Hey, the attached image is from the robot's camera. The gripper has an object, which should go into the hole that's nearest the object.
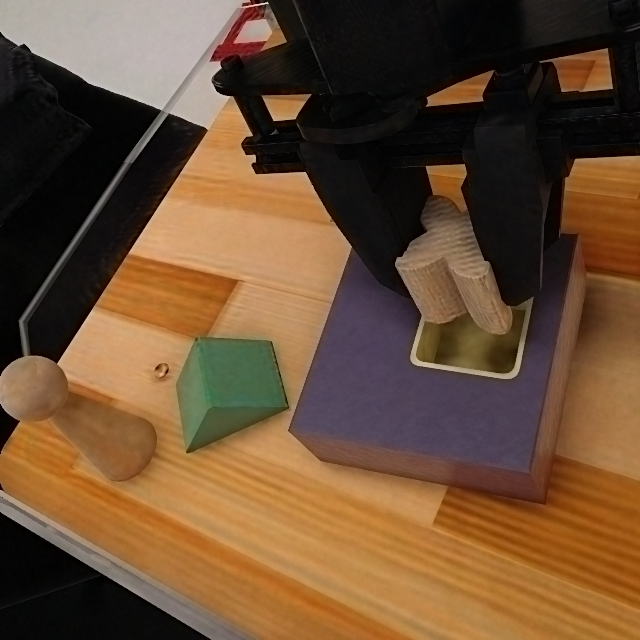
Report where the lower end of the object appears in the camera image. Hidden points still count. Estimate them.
[477, 291]

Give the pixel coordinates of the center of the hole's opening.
[472, 323]

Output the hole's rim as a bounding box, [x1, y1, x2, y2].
[412, 277, 533, 374]

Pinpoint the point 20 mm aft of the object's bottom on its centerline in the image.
[457, 244]

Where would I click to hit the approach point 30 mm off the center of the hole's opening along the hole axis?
[445, 263]

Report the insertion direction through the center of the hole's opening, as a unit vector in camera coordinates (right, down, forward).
[0.38, 0.50, 0.78]

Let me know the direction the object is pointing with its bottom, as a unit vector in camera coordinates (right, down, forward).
[0.41, 0.56, 0.72]

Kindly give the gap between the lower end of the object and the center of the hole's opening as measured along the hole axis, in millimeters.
8.2 mm

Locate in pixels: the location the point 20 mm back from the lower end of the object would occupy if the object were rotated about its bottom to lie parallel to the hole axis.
[460, 249]

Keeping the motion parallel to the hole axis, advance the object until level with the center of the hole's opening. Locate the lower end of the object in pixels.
[484, 306]

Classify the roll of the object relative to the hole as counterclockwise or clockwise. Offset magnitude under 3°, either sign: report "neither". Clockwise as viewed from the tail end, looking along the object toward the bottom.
clockwise

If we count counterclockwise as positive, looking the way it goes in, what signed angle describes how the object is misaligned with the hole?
-5°

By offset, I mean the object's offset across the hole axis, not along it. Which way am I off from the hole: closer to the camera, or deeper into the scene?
Deeper into the scene.

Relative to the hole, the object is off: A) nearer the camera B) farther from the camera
B

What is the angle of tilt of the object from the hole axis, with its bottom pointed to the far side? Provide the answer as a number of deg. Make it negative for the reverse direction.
-5

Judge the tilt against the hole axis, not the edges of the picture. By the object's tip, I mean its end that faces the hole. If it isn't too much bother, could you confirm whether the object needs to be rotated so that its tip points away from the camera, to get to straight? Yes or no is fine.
Yes

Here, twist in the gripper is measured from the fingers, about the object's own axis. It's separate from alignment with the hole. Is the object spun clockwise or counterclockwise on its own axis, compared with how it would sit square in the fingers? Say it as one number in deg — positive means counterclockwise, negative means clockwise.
-3
